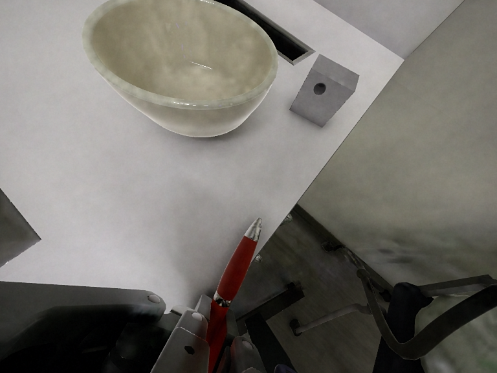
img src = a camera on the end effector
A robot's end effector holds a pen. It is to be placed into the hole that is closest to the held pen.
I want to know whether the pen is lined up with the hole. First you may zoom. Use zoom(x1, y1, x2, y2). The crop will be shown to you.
zoom(90, 30, 390, 330)
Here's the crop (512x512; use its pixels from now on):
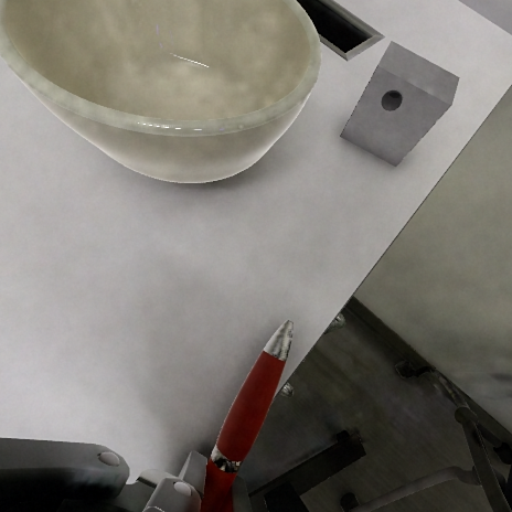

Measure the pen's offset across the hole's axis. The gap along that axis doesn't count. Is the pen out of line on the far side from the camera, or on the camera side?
On the far side from the camera, 9.1 mm.

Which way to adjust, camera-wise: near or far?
Near.

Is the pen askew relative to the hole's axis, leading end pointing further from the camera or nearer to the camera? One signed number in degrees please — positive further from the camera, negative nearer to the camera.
-12
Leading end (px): (290, 321)
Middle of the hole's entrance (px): (391, 100)
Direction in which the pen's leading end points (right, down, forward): [0.44, -0.87, 0.20]
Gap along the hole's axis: 149.1 mm
